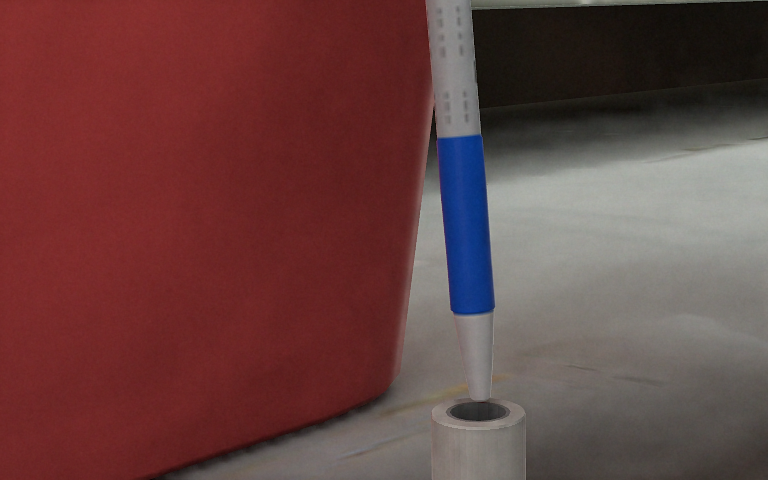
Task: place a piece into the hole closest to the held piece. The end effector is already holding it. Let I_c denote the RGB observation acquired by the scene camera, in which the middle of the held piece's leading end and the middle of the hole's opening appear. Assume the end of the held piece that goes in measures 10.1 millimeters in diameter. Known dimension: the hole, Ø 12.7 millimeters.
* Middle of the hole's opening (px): (478,411)
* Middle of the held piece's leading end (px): (480,400)
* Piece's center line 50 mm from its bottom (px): (463,181)
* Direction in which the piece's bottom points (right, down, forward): [0.09, 0.99, 0.11]
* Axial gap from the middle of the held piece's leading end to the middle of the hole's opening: 3 mm
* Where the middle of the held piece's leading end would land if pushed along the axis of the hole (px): (480,414)

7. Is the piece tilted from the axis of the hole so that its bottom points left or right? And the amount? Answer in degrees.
Right, 4 degrees

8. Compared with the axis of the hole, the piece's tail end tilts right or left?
Left

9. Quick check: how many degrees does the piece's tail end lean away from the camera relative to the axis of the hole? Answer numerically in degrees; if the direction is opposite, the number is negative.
4

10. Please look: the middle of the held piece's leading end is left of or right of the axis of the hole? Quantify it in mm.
Right, 1 mm

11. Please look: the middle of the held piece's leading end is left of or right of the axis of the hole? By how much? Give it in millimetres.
Right, 1 mm

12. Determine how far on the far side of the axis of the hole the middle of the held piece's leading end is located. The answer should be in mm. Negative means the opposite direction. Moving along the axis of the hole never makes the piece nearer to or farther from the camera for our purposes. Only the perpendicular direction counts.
-2
